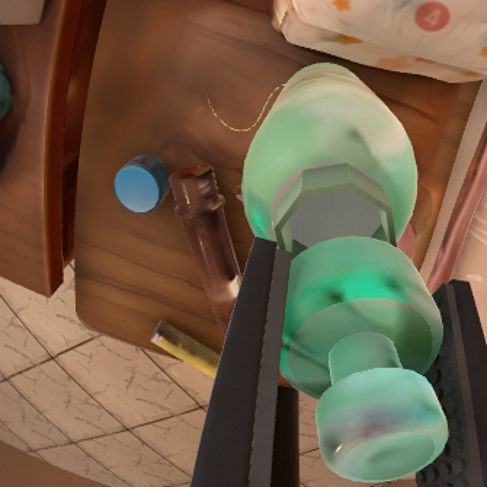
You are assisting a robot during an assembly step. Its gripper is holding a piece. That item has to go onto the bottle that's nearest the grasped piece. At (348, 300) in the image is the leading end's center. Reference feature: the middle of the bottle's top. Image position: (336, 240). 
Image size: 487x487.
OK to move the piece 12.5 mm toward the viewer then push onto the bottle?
Not yet. Swing the piece's back end 3 degrees to the left, pivoting on its leading end. Then make that move, and guide it straight on.

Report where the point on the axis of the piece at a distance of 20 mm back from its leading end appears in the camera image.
(363, 361)

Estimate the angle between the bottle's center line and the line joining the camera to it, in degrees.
28

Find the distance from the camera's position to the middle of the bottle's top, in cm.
9.5 cm

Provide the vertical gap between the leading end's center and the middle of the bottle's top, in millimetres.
6.2

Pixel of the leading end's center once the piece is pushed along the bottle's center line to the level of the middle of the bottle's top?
(346, 285)
